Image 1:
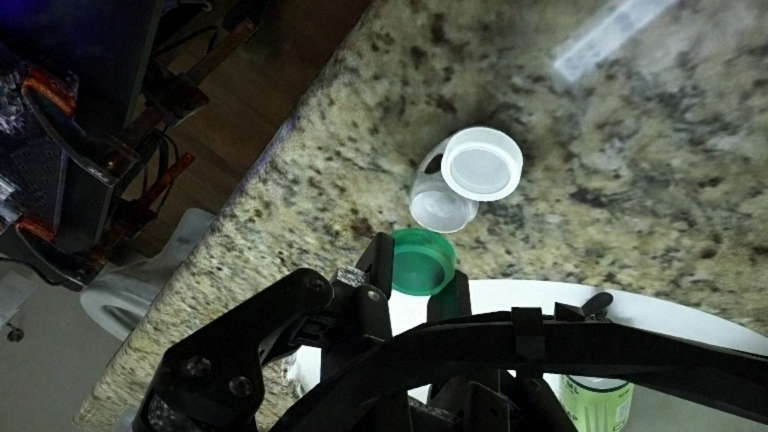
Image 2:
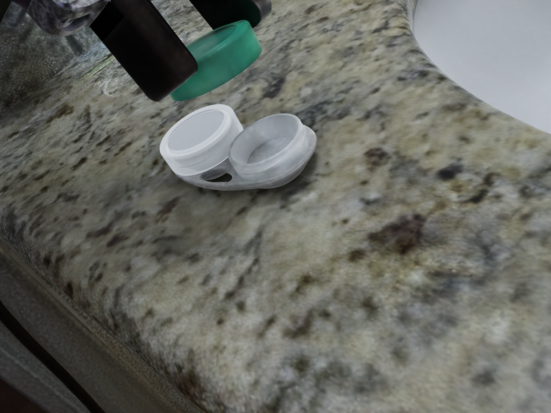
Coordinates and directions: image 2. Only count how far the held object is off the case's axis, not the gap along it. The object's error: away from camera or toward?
Toward the camera.

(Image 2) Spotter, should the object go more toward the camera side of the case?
No

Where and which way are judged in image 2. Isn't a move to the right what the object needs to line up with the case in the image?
Yes

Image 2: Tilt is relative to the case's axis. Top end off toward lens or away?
away
